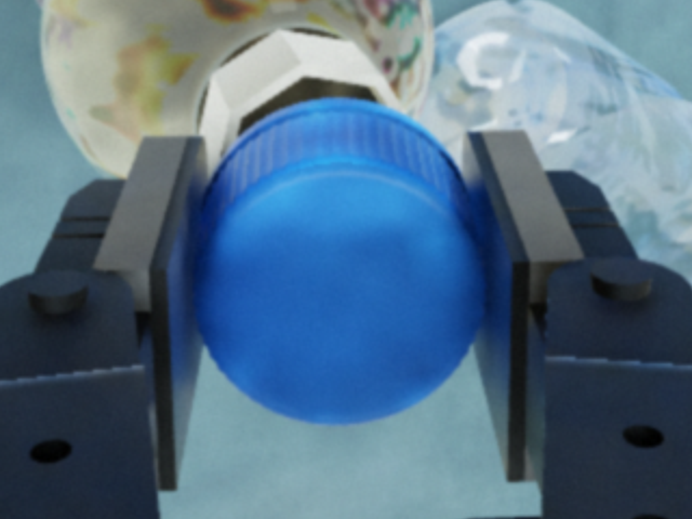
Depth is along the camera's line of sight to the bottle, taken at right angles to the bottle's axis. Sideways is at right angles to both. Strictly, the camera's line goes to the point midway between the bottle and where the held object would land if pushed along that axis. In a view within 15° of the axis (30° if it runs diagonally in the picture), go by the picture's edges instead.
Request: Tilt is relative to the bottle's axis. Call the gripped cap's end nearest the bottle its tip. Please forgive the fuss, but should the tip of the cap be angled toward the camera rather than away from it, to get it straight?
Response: Yes
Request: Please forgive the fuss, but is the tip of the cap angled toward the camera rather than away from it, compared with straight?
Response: No
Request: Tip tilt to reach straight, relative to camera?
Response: 5° toward the camera.
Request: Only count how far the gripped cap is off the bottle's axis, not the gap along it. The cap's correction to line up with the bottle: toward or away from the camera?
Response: Toward
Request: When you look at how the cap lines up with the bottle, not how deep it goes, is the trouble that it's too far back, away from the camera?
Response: Yes
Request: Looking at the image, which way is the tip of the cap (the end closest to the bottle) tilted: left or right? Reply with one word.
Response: right
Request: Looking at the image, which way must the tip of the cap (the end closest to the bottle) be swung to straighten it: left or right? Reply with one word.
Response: left
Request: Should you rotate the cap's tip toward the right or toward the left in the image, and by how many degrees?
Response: Toward the left, 10°
